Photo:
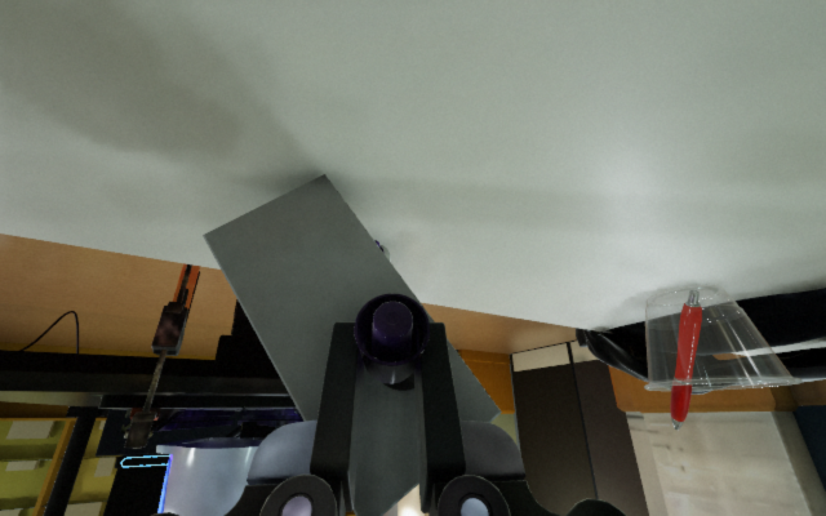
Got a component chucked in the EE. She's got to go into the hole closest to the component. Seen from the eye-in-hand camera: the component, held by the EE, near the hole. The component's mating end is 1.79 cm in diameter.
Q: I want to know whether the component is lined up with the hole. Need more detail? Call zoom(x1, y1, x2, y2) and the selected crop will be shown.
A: zoom(330, 270, 480, 420)
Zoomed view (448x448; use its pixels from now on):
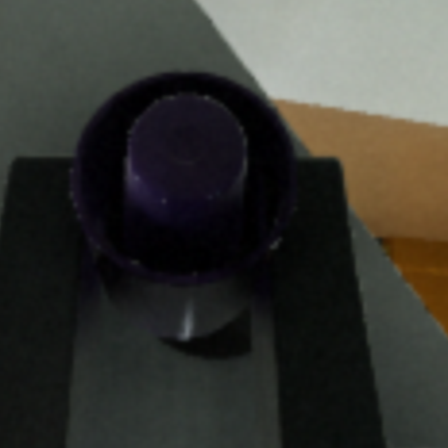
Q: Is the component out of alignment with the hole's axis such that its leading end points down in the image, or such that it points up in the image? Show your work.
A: Leading end at (180, 257)
20 mm back along its center line: (184, 187)
If it were straight, that would be at (182, 219)
The difference has a component of 32.6 px up in the image
At about 11.91 px/mm, that's 32.6 / 11.91 = 2.7 mm
Its back end leans asin(2.7 / 20) = 8° that way, so its leading end points down in the image
Answer: Down
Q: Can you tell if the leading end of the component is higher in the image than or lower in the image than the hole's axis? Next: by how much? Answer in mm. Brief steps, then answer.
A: Leading end at (180, 257), hole at (217, 258)
Gap along the axis ≈ 17.4 mm
Pushed straight in, it lands at (180, 280)
Its miss has a component of 22.5 px down in the image
Scale that way ≈ 8.82 px/mm
Offset = 22.5 / 8.82 = 2.6 mm
Answer: 2.6 mm lower
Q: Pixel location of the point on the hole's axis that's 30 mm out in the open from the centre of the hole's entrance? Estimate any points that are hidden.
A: (228, 207)
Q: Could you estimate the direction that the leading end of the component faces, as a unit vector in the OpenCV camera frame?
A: [-0.07, 0.53, 0.84]
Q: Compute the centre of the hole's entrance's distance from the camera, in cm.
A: 12.8 cm
